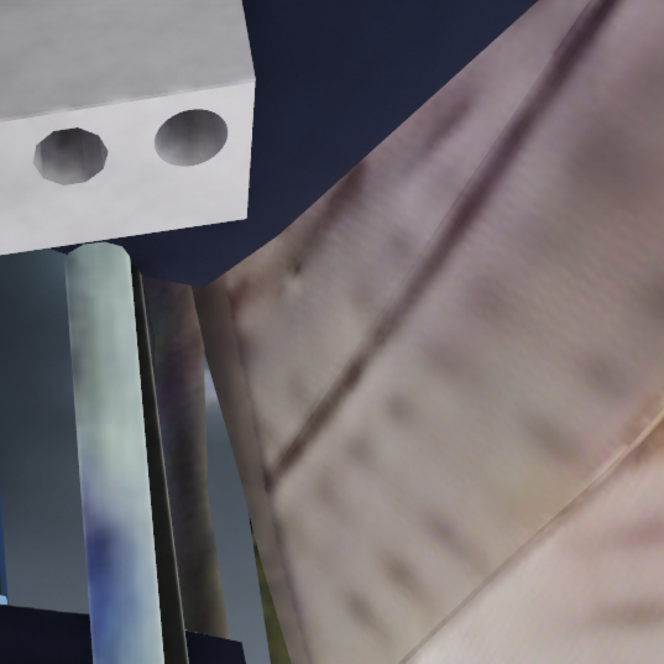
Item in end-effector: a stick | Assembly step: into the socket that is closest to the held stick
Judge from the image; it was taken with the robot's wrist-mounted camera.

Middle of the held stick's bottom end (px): (97, 260)
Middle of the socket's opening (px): (70, 157)
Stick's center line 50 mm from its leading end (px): (116, 502)
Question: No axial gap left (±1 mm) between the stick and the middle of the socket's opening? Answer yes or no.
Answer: No
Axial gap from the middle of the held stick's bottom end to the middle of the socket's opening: 21 mm
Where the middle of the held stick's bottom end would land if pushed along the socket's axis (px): (87, 172)
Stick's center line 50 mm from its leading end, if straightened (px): (121, 490)
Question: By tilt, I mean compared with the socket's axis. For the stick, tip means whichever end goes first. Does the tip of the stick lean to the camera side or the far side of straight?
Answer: It leans to the camera side, by 7°.
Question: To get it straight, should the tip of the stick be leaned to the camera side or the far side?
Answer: Lean it 7° to the far side.
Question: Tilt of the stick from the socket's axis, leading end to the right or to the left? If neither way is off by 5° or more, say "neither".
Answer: neither
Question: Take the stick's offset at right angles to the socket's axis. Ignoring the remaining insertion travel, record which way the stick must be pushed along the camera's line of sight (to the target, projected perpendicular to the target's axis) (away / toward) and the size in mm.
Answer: Toward, 5 mm
